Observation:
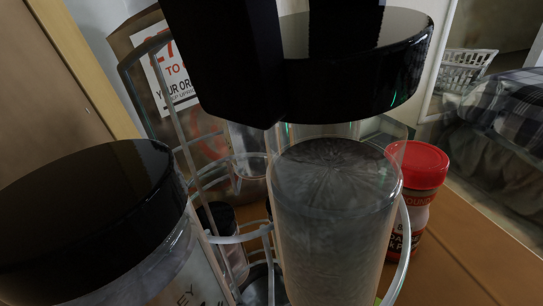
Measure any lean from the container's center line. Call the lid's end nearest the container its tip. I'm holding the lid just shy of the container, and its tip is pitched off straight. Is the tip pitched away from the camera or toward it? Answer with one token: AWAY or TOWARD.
AWAY

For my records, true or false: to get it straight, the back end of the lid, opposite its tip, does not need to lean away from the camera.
False

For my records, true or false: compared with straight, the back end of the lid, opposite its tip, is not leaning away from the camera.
True

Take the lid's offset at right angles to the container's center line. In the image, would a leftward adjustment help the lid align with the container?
No

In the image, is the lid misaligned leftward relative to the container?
Yes

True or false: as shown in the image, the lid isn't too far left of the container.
False
